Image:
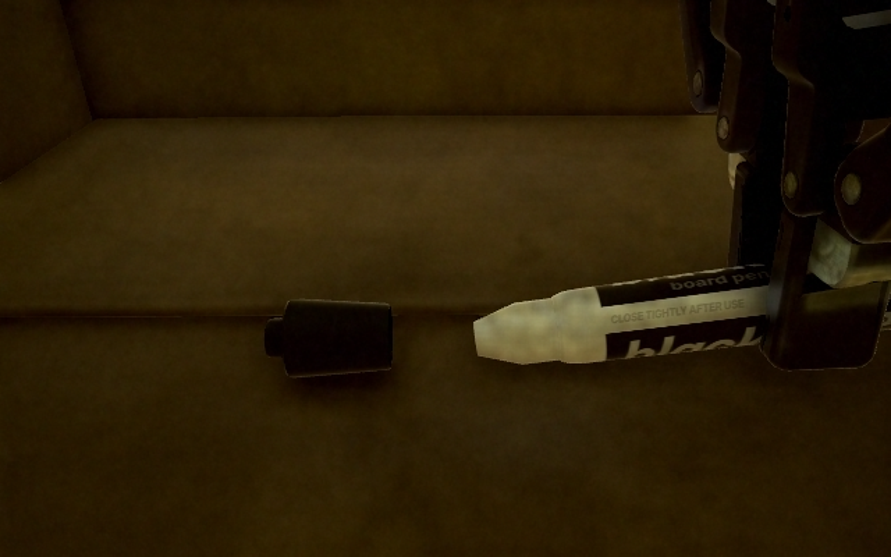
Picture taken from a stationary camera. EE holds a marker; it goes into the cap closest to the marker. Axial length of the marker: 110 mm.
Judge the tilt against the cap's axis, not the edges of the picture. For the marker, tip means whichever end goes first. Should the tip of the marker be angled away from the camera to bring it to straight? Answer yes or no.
no

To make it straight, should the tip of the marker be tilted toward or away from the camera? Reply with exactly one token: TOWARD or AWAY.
TOWARD

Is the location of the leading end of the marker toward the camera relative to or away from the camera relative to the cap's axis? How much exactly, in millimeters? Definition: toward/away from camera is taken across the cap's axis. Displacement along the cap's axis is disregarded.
Can't tell exactly from this view: somewhere between 7.0 mm toward and 11.0 mm away. A closer look or another angle would help.

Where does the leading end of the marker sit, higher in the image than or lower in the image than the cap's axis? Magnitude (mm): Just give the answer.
Lower, 0.8 mm

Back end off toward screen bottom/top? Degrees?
Toward screen top, 6.2°
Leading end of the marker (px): (476, 338)
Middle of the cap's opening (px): (389, 336)
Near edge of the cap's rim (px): (386, 336)
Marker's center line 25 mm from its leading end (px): (583, 325)
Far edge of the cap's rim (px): (391, 336)
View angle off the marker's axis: 86.3 deg
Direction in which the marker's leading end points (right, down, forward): [-0.99, 0.13, 0.10]
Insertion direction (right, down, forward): [-1.00, 0.01, -0.02]
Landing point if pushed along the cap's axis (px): (389, 340)
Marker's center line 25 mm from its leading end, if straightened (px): (581, 337)
